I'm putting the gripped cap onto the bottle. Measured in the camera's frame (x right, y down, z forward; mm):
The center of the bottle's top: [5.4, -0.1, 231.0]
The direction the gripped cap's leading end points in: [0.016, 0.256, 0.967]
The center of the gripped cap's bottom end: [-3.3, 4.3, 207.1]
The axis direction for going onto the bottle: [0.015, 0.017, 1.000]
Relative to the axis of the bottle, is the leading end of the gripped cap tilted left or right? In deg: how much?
0°
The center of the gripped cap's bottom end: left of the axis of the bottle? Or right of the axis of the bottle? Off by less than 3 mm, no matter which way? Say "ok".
left
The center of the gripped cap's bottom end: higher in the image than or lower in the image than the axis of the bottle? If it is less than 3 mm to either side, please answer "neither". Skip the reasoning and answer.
lower
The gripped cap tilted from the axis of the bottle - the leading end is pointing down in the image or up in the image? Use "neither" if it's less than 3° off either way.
down
